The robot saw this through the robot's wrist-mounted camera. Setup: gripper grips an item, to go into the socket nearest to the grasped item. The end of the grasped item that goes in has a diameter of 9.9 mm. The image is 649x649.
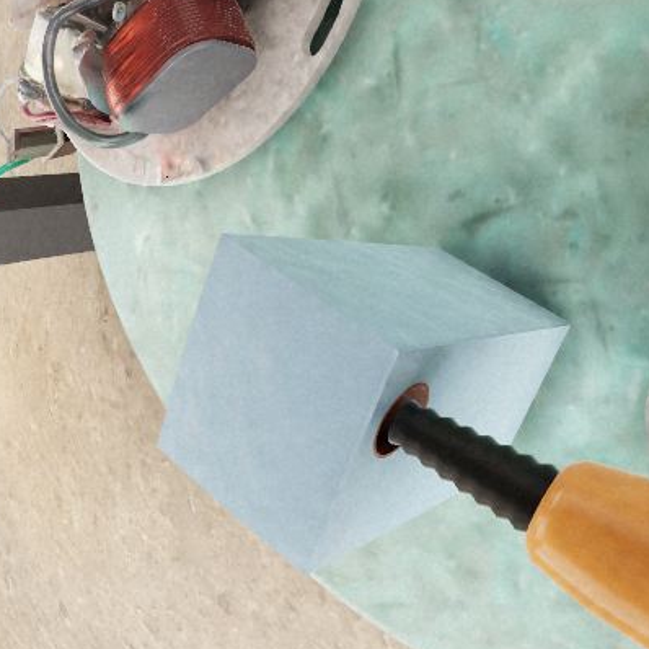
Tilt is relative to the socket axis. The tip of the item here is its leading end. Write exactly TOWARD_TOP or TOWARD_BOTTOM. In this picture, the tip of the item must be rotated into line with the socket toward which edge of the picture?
TOWARD_TOP
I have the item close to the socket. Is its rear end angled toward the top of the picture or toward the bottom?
Top
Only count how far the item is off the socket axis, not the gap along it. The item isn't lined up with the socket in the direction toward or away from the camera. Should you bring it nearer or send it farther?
Farther
